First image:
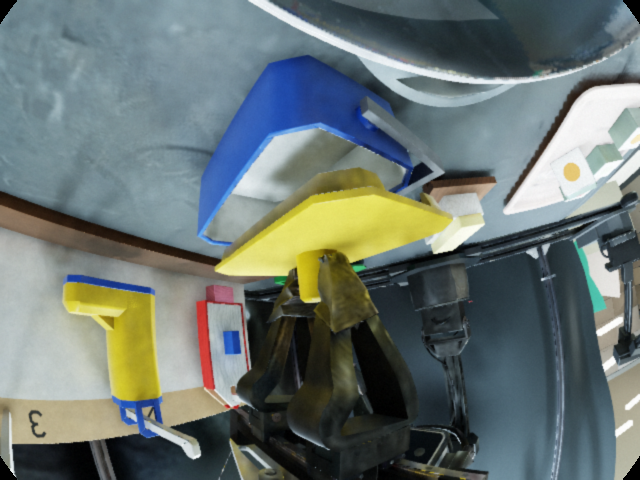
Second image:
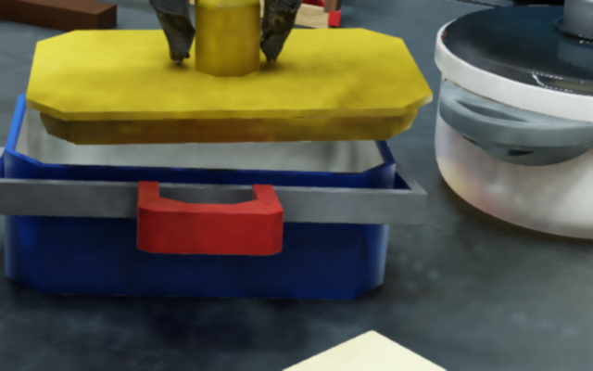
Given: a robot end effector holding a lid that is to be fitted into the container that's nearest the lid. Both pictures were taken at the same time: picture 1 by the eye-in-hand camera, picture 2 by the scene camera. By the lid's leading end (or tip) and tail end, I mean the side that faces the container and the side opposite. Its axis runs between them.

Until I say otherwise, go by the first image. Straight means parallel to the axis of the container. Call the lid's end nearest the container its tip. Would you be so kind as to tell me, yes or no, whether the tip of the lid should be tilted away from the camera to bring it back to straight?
Yes

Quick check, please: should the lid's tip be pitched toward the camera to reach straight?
No

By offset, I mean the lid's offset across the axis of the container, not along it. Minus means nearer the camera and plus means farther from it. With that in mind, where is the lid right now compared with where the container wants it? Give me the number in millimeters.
-0.9 mm

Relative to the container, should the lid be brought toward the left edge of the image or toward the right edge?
It should be brought toward the left edge.

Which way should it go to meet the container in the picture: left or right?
Left
